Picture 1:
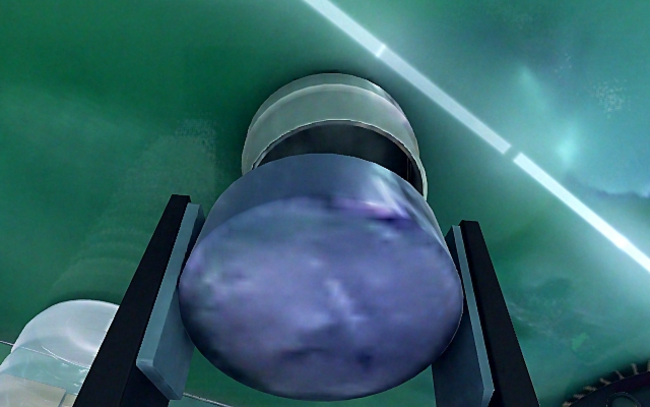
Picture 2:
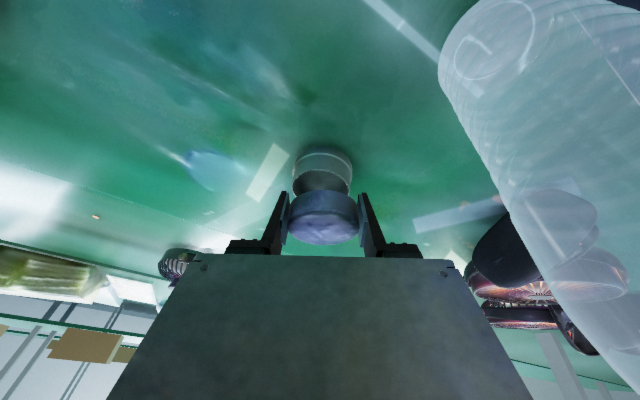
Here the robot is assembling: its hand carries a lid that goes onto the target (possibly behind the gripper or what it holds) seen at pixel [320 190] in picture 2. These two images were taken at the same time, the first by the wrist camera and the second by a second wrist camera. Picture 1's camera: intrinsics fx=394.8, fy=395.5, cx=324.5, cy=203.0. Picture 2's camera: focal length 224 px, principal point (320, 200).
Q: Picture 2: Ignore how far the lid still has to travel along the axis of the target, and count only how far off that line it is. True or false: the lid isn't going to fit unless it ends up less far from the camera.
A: False
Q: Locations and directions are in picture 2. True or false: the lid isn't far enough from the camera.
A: True
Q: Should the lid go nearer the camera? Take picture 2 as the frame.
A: No
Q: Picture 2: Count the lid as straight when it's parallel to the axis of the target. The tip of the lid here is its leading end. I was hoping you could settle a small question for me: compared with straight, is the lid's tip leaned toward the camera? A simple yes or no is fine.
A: Yes
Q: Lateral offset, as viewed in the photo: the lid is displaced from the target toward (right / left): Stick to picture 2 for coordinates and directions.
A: Right
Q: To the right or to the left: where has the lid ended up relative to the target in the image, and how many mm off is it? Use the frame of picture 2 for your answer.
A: To the right, 4.9 mm
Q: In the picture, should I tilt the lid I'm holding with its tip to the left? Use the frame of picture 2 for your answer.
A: No
